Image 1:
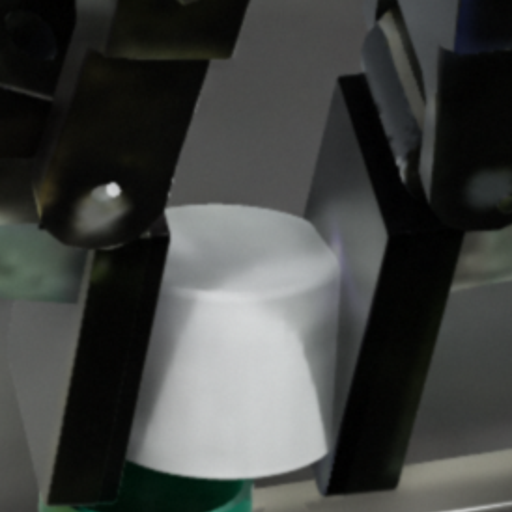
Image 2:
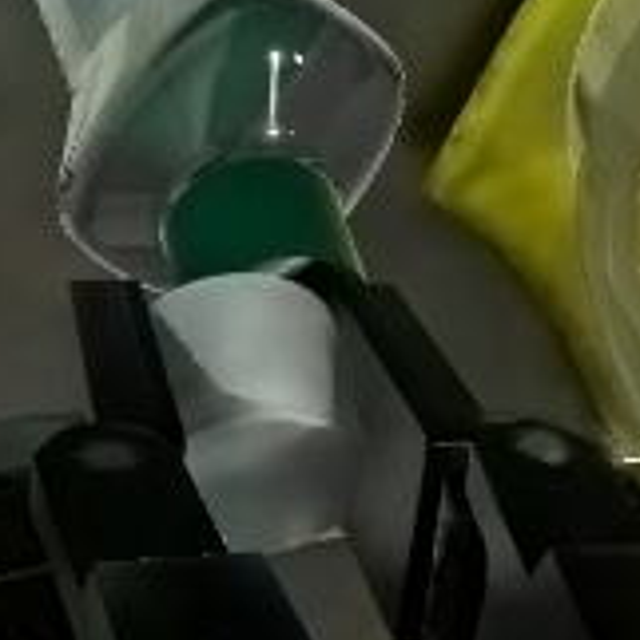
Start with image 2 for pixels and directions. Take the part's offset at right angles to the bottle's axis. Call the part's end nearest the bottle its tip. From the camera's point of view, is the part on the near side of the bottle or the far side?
The near side.

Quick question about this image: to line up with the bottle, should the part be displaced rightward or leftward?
It should be displaced rightward.

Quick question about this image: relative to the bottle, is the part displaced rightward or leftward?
It's displaced leftward.

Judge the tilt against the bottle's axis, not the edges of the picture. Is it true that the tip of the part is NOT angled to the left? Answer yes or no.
yes

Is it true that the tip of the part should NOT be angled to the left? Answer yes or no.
no

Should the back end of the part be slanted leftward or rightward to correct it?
It should be slanted rightward.

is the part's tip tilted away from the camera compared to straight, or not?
no
